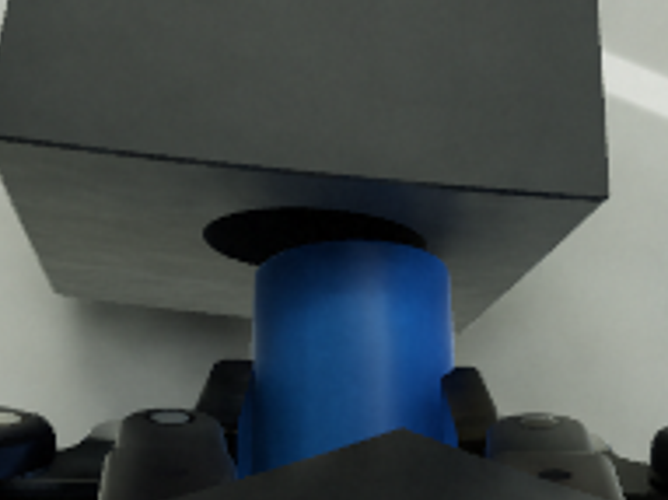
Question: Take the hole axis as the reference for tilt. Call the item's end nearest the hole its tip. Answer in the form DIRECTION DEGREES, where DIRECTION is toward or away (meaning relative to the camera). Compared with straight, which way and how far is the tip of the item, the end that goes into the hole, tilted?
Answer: away 5.8
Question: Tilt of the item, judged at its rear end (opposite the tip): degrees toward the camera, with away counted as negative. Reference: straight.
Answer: 5.8°
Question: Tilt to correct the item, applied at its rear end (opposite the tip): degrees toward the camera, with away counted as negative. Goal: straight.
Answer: -5.8°
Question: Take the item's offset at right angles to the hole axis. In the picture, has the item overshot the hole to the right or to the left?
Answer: It has overshot to the right.
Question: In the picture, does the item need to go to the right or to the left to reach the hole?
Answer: It needs to go to the left.
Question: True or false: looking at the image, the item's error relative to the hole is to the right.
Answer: True
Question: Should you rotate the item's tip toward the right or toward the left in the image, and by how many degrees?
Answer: Toward the right, 3.3°
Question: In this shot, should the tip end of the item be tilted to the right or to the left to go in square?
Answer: It should be tilted to the right.
